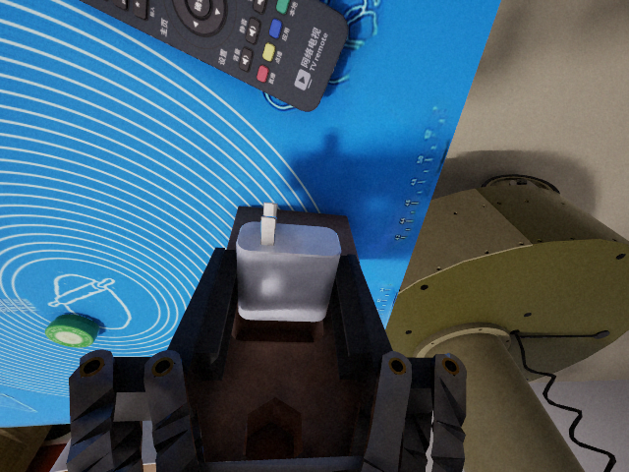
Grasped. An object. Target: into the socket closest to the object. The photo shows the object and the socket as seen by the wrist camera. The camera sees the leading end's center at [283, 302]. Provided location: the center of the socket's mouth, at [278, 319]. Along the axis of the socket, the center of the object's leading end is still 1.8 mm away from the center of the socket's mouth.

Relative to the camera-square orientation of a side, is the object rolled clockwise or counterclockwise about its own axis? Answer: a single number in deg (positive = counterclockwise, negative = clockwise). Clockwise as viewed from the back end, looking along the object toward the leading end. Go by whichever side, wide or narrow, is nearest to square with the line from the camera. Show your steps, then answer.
Across its leading end, its midline runs from [240, 301] to [325, 304]
Square to the camera, that would run from [240, 299] to [325, 306]
So it's rolled about 3° counterclockwise
=> 3
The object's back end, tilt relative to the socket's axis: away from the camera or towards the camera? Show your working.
If it were straight, the object would be seen about 37° from end-on
It's seen about 42° from end-on
Its back end leans 42 - 37 = 5° away from the camera, so its leading end points towards the camera
=> away
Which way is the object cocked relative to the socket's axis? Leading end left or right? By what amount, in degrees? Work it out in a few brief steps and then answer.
Leading end at [283, 302]
50 mm back along its center line: [291, 229]
If it were straight, that would be at [292, 234]
The difference has a component of 2.4 px left
At about 2.19 px/mm, that's 2.4 / 2.19 = 1.1 mm
Its back end leans asin(1.1 / 50) = 1° that way, so its leading end points right
=> 1° right
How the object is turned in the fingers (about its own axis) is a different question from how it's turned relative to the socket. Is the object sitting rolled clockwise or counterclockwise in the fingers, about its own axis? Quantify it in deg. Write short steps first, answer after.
Across its leading end, its midline runs from [240, 301] to [325, 304]
Square in the fingers, that would run from [240, 301] to [325, 304]
So it's rolled about 0°
=> 0°
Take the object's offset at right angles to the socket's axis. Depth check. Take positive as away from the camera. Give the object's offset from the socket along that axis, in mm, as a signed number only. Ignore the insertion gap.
+10.0
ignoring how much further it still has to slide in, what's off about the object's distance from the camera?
it's too far
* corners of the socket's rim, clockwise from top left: [236, 298], [320, 302], [325, 342], [227, 340]
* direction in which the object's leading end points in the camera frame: [-0.13, 0.82, 0.56]
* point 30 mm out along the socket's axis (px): [283, 282]
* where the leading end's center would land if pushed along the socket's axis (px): [283, 304]
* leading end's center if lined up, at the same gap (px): [278, 317]
